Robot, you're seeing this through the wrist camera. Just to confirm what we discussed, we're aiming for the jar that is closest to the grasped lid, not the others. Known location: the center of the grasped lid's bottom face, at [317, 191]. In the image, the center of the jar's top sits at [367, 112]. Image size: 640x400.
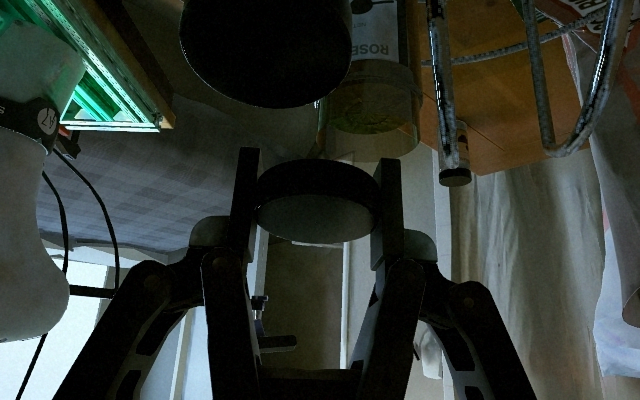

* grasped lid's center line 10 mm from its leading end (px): [316, 216]
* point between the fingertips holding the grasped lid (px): [319, 161]
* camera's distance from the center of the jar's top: 15.9 cm
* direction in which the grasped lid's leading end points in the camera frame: [0.04, -0.89, 0.46]
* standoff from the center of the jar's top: 34.6 mm
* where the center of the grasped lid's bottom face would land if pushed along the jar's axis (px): [321, 110]
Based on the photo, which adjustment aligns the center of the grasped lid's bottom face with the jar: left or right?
right
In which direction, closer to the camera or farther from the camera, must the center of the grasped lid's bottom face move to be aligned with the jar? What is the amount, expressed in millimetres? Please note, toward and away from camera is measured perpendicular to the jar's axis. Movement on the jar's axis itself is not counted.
farther, 1.0 mm
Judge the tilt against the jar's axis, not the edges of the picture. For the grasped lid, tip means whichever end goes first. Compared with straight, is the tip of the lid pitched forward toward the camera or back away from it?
The tip is pitched back away from the camera.
